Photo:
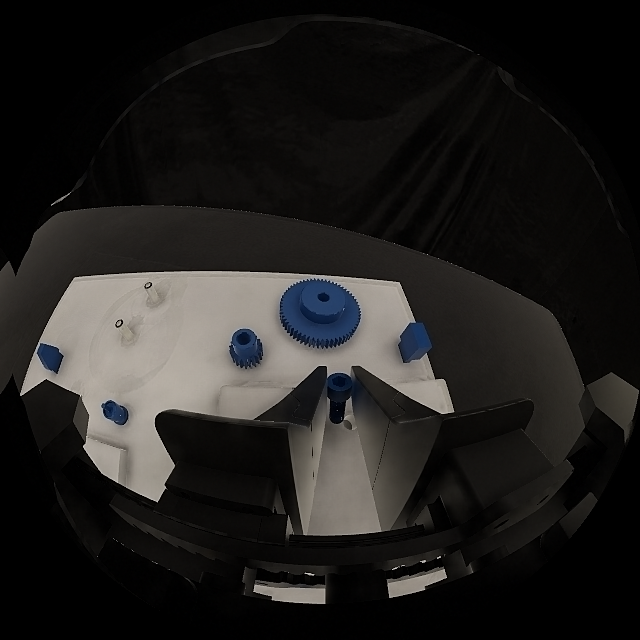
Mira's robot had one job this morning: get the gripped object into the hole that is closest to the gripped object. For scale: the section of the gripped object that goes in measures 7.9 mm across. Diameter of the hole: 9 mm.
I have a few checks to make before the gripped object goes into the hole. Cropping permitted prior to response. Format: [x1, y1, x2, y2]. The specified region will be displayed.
[280, 350, 380, 450]
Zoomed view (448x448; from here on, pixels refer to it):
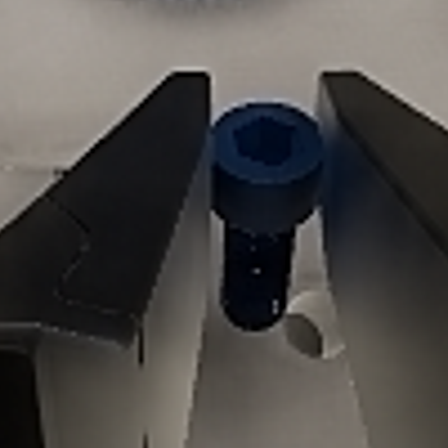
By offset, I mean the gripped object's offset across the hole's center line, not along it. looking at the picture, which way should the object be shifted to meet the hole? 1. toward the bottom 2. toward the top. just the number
1
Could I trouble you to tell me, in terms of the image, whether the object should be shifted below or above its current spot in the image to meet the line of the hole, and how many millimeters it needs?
Below, 1.0 mm
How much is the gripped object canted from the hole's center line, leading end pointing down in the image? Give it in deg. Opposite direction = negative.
24.0
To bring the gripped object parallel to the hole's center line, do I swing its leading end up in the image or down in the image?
up
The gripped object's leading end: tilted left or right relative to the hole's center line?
right
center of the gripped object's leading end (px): (253, 304)
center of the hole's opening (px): (319, 323)
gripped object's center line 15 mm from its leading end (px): (260, 223)
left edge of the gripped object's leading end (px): (220, 307)
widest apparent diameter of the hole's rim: 70 px
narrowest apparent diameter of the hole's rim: 66 px
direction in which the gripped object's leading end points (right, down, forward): [0.00, 0.88, 0.47]
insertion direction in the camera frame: [-0.16, 0.60, 0.78]
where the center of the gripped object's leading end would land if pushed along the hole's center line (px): (243, 315)
